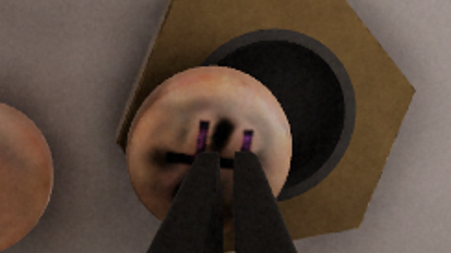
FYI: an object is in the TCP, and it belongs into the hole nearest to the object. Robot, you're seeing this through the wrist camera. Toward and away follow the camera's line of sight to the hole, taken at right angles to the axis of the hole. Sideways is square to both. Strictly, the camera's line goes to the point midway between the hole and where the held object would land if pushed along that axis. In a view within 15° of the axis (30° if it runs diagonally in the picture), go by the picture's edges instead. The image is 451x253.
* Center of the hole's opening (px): (268, 116)
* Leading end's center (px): (209, 138)
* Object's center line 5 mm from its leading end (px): (208, 148)
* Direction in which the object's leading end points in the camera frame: [0.03, -0.14, 0.99]
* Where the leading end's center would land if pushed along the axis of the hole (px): (205, 128)
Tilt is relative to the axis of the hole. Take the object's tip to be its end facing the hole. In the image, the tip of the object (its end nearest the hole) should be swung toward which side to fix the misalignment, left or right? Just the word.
left
